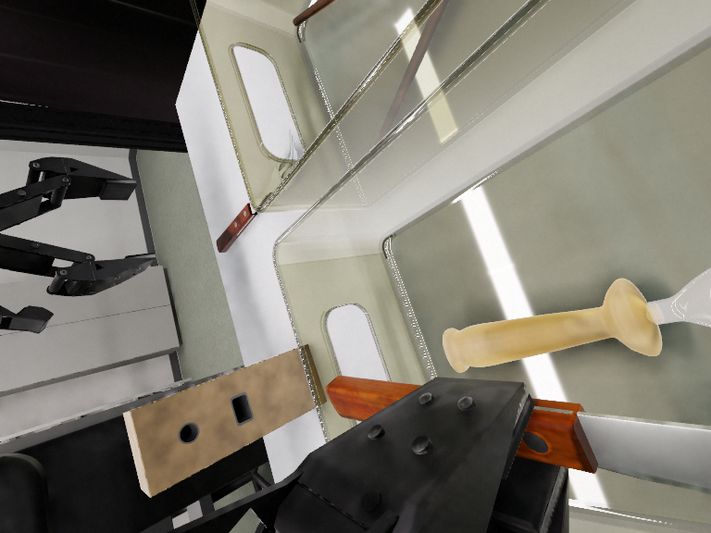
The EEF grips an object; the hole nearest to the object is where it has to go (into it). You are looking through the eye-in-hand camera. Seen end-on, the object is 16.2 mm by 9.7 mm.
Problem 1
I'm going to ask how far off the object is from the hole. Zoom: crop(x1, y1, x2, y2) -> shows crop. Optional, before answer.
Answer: crop(160, 280, 400, 520)
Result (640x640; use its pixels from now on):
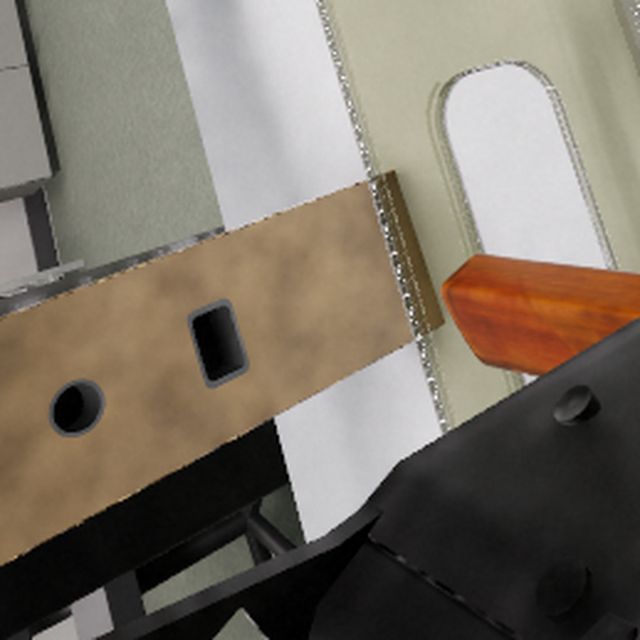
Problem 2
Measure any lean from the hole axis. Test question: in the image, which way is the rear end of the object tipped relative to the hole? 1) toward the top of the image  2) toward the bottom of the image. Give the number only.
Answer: 2
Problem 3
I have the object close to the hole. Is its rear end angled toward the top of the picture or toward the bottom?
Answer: Bottom
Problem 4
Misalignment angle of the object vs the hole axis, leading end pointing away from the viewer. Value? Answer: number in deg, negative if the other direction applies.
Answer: +2
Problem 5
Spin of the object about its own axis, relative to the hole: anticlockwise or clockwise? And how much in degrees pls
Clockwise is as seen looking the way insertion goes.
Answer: anticlockwise, 16 degrees
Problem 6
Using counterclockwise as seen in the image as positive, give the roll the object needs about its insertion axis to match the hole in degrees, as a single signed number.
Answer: -16
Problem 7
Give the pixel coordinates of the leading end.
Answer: [476, 307]
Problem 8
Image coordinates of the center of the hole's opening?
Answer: [218, 342]
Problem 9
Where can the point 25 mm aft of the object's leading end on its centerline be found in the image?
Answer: [572, 324]
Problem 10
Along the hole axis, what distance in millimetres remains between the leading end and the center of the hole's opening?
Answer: 124.7 mm
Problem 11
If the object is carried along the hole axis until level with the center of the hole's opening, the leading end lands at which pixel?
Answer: [211, 340]
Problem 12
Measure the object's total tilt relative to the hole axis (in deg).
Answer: 9 degrees
